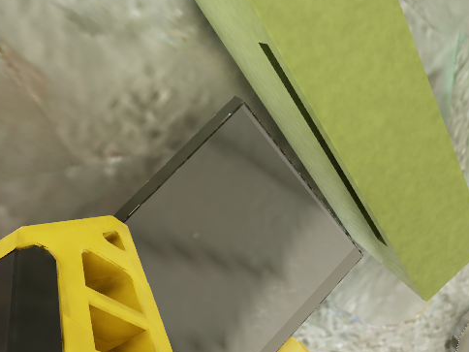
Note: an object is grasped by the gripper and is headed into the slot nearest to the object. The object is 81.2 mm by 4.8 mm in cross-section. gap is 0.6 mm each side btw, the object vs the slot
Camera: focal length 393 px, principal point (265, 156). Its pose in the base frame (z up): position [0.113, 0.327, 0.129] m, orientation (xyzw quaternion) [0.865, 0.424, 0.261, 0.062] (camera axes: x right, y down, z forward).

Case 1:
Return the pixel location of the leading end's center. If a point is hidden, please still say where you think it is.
(312, 191)

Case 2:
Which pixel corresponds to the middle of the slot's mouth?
(333, 161)

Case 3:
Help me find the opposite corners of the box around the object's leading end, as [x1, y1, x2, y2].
[234, 95, 363, 255]

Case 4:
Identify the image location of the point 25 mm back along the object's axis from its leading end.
(253, 253)

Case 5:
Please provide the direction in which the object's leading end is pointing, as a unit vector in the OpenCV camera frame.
[0.70, -0.71, 0.12]

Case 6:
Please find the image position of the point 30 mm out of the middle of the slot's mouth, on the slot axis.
(255, 227)

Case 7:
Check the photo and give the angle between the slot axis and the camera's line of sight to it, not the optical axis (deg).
76.5

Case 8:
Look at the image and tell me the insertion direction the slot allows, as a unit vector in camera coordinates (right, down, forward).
[0.77, -0.63, 0.11]

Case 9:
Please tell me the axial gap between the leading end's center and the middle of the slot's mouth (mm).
10.3

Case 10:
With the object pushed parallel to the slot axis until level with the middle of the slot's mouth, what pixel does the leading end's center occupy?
(338, 169)

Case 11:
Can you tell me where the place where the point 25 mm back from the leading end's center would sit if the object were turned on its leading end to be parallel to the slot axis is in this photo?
(247, 247)

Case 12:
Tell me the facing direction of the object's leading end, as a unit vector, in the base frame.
[-0.08, 0.99, -0.06]

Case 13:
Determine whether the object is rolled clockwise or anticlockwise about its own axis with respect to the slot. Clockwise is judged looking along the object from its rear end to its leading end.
Clockwise

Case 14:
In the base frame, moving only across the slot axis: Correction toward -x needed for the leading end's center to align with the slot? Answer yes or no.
Yes

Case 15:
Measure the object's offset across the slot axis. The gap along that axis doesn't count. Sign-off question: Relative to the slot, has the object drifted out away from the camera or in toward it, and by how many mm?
Out away from the camera, 2.7 mm

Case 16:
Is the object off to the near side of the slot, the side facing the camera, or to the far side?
far

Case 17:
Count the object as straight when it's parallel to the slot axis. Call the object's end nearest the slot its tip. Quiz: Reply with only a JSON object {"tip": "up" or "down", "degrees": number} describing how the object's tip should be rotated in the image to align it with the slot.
{"tip": "down", "degrees": 5.9}
